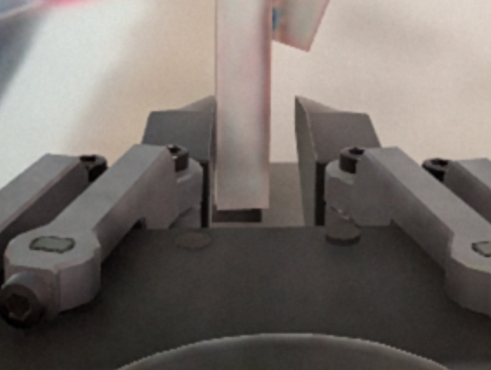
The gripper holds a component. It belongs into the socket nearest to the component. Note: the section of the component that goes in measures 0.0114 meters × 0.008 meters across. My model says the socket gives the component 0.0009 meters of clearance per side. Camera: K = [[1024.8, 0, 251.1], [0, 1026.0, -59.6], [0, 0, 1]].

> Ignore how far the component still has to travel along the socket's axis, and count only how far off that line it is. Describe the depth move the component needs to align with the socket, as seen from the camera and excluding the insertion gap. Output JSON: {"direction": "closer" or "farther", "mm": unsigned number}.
{"direction": "farther", "mm": 4.4}

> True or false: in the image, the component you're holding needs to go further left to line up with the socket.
True

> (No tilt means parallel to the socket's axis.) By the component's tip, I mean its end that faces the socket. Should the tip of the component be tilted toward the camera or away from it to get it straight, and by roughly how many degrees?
Toward the camera, 7°
